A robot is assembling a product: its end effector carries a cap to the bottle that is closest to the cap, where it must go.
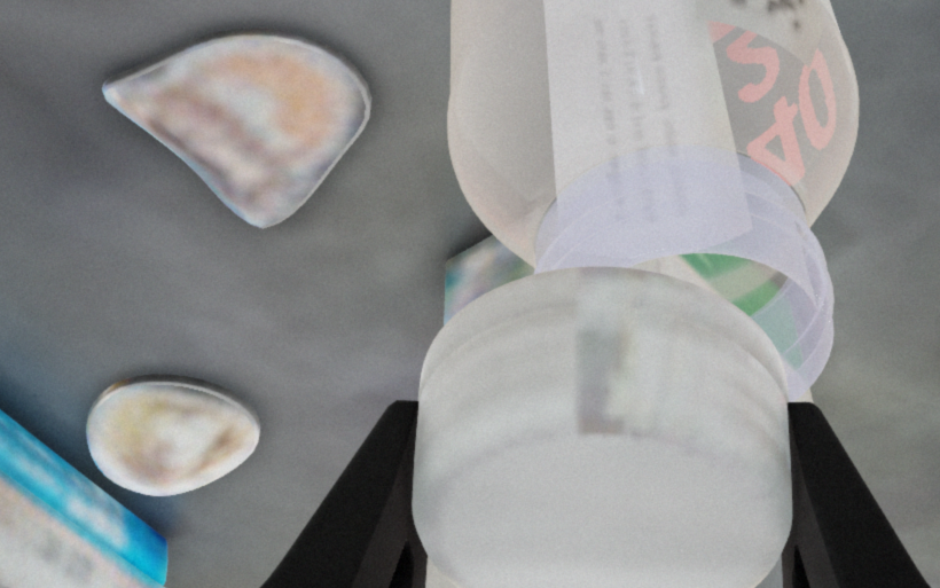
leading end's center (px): (603, 390)
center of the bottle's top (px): (687, 353)
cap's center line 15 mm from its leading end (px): (601, 497)
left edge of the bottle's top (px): (540, 370)
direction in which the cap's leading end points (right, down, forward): [0.04, -0.67, 0.74]
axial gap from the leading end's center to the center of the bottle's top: 5.0 mm
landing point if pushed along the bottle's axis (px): (600, 357)
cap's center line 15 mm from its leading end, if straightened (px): (612, 498)
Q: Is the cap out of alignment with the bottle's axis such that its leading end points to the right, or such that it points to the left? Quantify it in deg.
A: 5° right
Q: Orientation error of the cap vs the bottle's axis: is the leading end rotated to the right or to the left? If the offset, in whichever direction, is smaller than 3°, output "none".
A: right
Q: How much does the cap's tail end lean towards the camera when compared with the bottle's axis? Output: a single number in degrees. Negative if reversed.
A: +1
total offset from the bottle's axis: 10.3 mm
